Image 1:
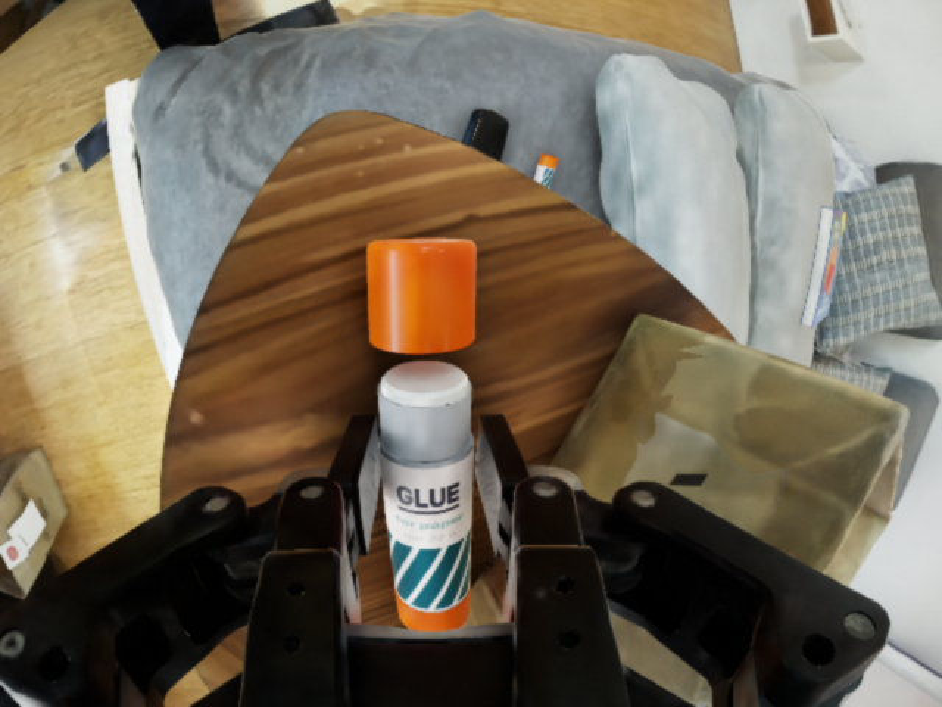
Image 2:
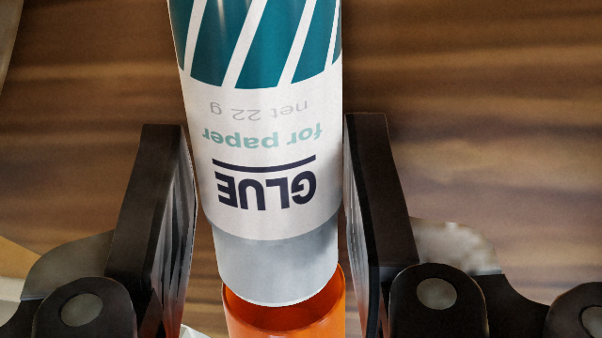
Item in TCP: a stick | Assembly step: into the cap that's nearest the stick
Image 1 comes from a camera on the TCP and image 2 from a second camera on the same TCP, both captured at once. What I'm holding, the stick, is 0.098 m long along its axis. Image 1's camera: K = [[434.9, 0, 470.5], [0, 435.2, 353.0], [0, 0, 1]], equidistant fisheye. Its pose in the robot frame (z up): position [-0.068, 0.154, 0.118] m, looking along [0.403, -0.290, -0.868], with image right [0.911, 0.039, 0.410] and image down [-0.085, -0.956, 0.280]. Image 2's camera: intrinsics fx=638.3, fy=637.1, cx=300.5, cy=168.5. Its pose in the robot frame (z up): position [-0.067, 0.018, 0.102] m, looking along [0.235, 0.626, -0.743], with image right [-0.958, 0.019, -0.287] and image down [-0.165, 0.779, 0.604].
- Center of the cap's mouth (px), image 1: (422, 338)
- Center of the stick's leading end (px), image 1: (424, 374)
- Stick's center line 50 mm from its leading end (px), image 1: (429, 521)
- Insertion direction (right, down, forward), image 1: [0.01, -0.95, -0.30]
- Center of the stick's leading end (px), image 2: (278, 269)
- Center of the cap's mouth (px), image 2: (282, 283)
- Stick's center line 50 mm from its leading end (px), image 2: (258, 44)
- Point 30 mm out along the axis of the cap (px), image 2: (272, 177)
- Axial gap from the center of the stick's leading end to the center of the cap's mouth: 8.7 mm
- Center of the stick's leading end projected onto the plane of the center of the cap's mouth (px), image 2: (281, 296)
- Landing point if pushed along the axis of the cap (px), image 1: (423, 342)
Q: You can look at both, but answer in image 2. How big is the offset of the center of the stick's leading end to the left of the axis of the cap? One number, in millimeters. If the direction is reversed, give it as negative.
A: 0.6
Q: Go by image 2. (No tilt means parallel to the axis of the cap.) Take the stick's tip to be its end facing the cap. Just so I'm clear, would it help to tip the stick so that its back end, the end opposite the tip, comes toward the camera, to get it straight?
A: Yes
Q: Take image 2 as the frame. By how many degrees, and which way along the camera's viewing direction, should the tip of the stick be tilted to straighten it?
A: 3° away from the camera
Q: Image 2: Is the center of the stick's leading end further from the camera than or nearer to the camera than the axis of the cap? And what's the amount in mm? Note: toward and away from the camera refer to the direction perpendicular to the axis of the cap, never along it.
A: Nearer, 3.7 mm
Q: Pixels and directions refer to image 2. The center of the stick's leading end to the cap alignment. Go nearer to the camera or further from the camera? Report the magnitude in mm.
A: Further, 3.7 mm
